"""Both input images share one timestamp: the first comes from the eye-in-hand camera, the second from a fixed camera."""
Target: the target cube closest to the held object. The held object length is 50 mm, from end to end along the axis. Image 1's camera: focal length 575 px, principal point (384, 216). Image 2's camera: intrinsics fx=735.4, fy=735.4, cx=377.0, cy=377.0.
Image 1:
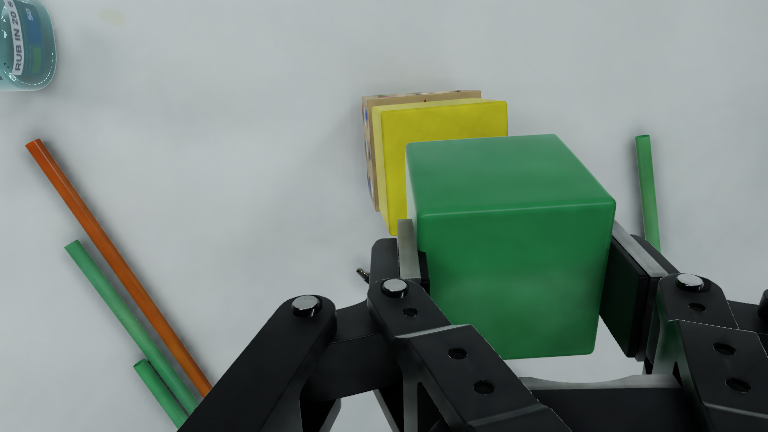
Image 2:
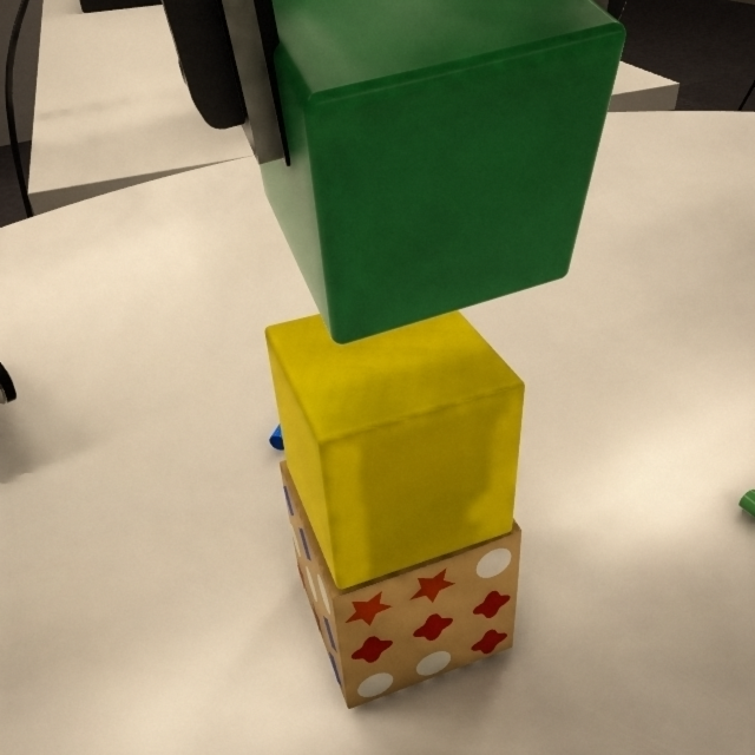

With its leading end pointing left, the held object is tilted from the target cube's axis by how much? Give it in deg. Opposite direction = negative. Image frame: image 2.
1

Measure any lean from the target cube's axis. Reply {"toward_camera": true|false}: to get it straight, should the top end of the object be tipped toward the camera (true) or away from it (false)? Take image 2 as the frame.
{"toward_camera": false}

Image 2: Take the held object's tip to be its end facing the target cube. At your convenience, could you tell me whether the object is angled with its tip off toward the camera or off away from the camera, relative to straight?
Away

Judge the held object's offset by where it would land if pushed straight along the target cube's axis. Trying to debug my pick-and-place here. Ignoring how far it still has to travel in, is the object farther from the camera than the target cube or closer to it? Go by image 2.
Closer

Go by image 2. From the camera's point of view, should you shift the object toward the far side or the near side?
The far side

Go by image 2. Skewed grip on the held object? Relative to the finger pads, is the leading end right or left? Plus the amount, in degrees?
2° left

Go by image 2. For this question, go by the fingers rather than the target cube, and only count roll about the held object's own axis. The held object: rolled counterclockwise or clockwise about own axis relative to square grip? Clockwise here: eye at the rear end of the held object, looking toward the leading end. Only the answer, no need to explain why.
Counterclockwise

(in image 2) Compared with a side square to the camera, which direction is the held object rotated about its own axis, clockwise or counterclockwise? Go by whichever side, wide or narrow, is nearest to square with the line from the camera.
Counterclockwise

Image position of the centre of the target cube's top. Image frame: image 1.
(447, 170)

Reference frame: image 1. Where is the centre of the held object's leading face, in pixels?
(479, 204)

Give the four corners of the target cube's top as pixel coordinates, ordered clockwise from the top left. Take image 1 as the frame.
(379, 110), (508, 100), (511, 225), (389, 237)

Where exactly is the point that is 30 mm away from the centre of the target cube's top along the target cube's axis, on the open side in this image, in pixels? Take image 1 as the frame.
(465, 182)

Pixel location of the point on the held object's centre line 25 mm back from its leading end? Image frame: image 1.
(494, 241)

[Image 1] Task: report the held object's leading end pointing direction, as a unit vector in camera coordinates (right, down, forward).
[-0.03, -0.46, 0.89]

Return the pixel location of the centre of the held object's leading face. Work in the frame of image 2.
(408, 235)

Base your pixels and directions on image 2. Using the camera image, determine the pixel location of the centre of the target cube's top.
(386, 351)

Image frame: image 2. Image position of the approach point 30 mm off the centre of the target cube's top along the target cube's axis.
(380, 238)

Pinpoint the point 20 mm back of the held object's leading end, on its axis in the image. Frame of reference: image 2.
(409, 153)

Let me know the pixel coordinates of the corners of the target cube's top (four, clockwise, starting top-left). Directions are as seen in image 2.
(261, 324), (436, 283), (528, 382), (318, 442)

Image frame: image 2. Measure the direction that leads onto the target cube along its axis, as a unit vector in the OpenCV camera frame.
[0.05, 0.80, 0.60]

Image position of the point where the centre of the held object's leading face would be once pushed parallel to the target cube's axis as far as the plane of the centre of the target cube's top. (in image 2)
(411, 364)

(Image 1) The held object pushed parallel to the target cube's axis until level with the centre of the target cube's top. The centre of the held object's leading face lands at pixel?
(457, 187)
